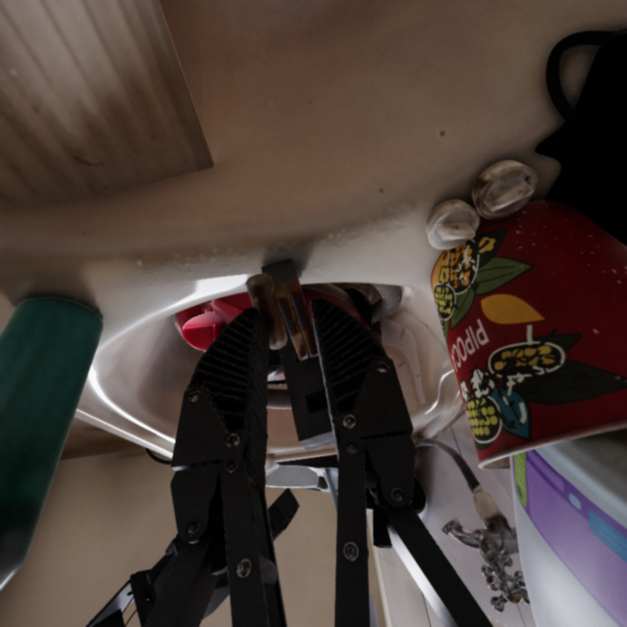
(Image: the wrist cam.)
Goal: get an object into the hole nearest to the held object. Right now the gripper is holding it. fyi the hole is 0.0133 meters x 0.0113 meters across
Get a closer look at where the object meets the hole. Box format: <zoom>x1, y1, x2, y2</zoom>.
<zoom>250, 290, 380, 420</zoom>
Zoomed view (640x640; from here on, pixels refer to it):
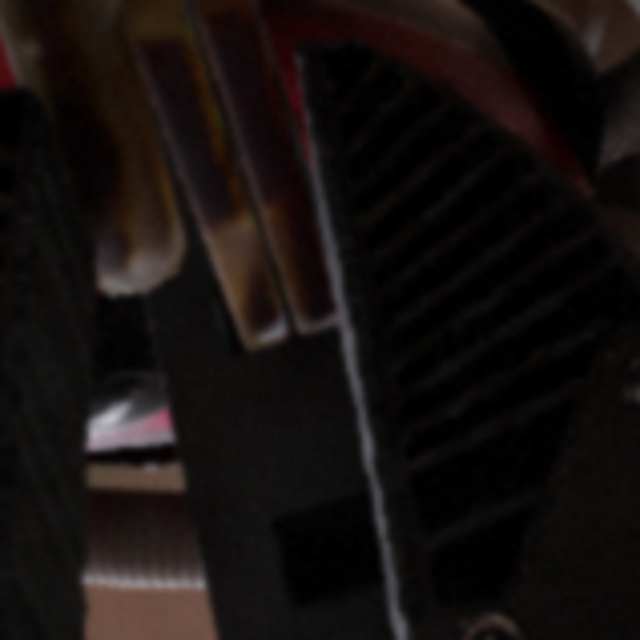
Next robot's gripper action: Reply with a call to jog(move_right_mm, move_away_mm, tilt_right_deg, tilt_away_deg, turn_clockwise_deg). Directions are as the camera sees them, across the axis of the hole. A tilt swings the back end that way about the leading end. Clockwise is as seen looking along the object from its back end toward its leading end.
jog(-2.5, 10.5, -2, -6, 0)
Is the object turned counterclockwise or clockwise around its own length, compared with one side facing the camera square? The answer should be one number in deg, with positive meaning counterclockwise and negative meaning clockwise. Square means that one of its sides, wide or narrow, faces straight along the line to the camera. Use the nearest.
-2
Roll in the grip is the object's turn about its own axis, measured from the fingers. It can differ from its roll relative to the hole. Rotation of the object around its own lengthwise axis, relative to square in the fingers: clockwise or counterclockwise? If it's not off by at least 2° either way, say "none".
counterclockwise
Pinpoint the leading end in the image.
[286, 307]
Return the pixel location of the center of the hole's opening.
[265, 306]
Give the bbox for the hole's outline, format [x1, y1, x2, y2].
[208, 256, 323, 357]
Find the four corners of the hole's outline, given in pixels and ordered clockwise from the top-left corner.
[208, 286], [302, 256], [323, 327], [226, 357]
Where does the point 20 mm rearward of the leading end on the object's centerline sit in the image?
[254, 205]
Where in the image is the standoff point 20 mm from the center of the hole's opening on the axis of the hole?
[234, 229]
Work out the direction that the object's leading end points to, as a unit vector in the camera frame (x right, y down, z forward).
[0.16, 0.66, 0.74]
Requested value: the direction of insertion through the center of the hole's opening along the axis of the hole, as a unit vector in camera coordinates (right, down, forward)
[0.16, 0.57, 0.80]
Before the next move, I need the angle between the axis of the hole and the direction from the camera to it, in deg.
30
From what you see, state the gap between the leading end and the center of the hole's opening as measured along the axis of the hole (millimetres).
16.0
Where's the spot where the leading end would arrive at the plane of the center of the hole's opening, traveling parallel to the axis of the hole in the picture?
[308, 365]
